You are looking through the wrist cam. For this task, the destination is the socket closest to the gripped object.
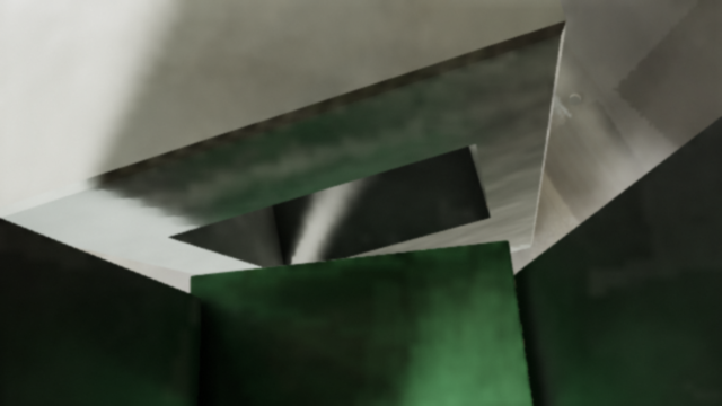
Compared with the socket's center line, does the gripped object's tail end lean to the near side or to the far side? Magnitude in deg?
0°
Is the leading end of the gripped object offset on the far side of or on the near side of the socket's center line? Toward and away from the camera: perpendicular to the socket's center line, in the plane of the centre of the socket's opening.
Far side
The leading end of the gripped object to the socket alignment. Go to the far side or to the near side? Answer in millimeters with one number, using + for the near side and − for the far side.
1.7
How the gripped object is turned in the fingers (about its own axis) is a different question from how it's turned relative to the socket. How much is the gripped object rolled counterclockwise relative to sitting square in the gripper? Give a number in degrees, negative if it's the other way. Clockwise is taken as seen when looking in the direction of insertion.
8
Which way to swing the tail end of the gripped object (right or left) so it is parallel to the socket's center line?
Right
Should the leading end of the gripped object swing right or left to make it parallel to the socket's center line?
Left
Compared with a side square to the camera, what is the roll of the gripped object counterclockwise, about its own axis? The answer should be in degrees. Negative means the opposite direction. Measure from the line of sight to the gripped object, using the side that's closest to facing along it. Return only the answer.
9
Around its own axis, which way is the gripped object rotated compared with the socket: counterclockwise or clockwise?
Clockwise
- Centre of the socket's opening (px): (356,225)
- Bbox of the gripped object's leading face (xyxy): [189, 239, 509, 307]
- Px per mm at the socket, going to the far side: 1.7
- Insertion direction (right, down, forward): [-0.22, -0.93, 0.28]
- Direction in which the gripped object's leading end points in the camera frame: [-0.08, -0.96, 0.28]
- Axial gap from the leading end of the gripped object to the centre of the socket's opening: 8.1 mm
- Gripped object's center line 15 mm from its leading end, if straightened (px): (395,388)
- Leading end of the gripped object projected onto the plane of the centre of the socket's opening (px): (358,228)
